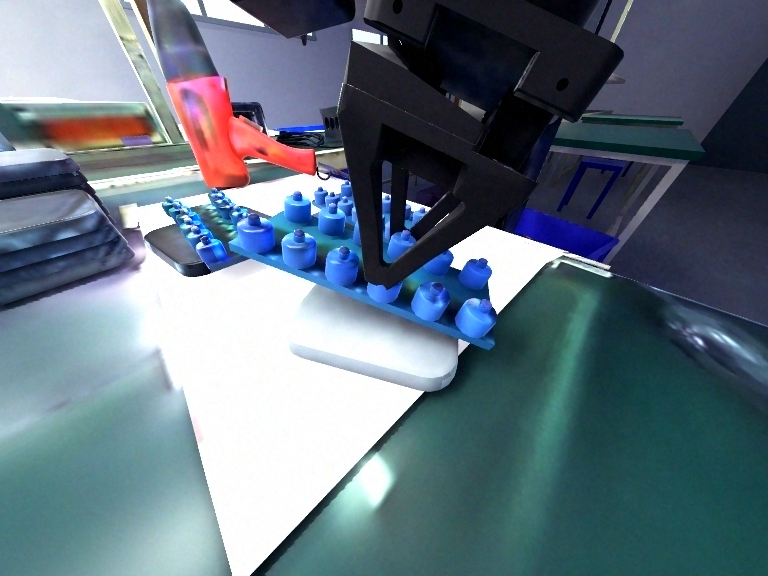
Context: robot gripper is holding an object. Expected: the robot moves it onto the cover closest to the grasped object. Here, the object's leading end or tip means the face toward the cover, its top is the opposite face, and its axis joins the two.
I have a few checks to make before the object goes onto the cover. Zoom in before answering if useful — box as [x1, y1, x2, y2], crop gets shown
[140, 106, 610, 576]
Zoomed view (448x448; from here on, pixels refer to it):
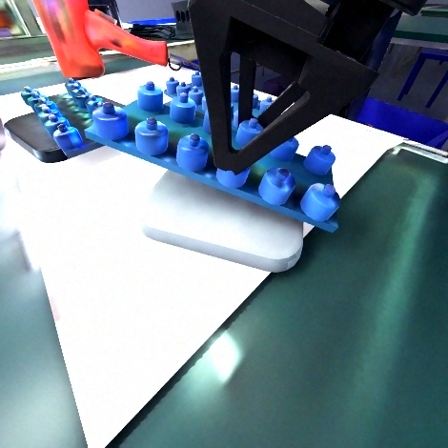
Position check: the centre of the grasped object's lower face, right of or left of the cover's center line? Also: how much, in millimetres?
Left, 8 mm
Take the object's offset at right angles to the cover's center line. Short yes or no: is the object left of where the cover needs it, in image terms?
Yes
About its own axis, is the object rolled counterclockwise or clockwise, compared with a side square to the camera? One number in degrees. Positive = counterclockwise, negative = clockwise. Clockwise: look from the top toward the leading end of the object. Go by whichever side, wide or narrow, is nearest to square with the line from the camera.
-11
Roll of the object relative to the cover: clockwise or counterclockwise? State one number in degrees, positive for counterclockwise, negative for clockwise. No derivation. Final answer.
-1
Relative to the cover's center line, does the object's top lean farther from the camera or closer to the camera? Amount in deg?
Closer, 4°
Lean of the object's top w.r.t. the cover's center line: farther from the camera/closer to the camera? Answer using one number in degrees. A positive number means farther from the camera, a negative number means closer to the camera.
-4
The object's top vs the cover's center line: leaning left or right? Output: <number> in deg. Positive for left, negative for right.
-12
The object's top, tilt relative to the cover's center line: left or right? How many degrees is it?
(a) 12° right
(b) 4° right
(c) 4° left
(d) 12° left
a
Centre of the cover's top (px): [231, 180]
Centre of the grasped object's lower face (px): [220, 156]
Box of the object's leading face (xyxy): [85, 102, 332, 233]
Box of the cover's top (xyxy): [124, 135, 306, 266]
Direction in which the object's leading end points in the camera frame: [-0.22, 0.71, 0.67]
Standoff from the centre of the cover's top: 24 mm
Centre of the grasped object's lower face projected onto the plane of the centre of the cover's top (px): [221, 181]
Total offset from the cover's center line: 8 mm
